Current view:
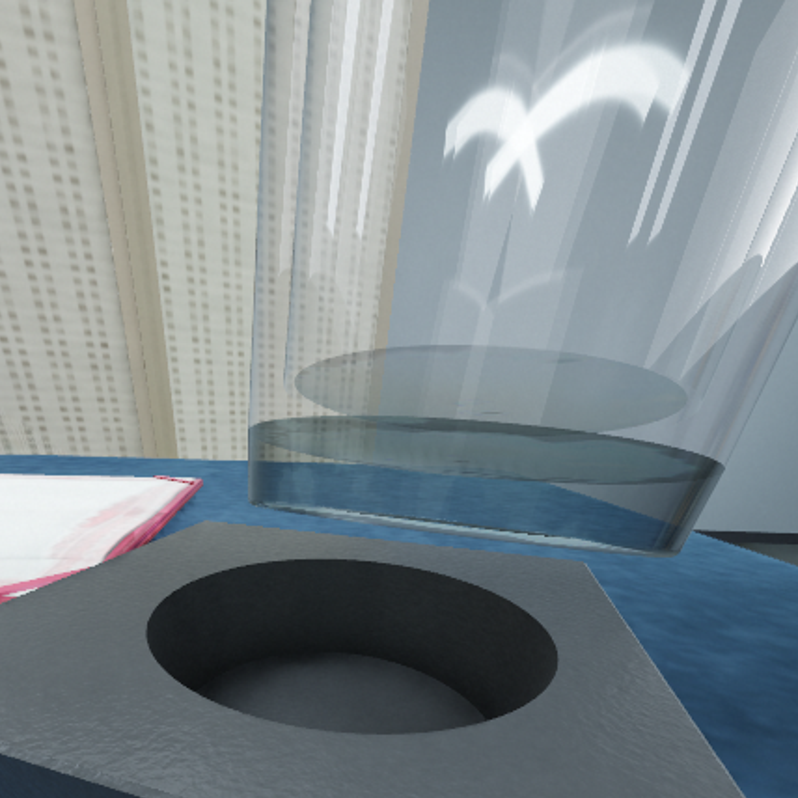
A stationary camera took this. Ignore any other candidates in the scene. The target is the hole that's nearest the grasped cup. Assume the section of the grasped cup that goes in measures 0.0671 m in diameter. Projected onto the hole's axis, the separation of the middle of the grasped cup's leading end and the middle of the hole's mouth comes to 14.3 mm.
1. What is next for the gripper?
Tilt the grasped cup's tail end 3 deg left and 10 deg toward the camera, pivoting on its bottom. Move the grasped cup 13.8 mm left and 8.6 mm toward the camera. Then slide it straight in.
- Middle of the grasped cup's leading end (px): [439, 526]
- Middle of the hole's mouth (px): [345, 614]
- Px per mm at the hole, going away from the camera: 2.2
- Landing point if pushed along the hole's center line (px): [422, 605]
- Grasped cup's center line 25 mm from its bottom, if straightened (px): [480, 333]
